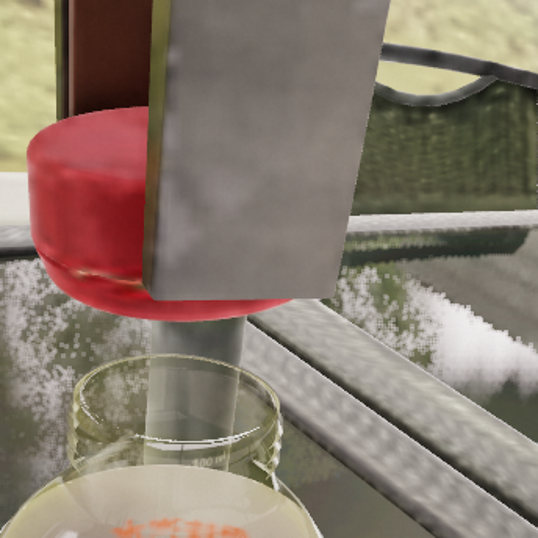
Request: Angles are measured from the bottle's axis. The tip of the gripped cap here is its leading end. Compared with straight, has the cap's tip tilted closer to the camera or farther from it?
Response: Farther from the camera.
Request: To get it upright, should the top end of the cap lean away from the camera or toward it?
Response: away
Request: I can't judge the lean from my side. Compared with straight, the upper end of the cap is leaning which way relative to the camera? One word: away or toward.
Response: toward
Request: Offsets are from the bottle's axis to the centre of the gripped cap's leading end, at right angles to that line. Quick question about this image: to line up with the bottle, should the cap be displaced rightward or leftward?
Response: It should be displaced leftward.
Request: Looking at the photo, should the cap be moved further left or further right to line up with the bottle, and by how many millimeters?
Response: Further left, 0.6 mm
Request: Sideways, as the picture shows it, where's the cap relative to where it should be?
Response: Too far right
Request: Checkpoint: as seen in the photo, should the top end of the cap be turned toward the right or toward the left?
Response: right
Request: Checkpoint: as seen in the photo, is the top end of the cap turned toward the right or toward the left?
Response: left
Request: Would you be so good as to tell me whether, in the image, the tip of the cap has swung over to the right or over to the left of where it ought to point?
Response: It has swung 8° over to the right.
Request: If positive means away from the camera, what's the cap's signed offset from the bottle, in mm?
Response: -1.5 mm
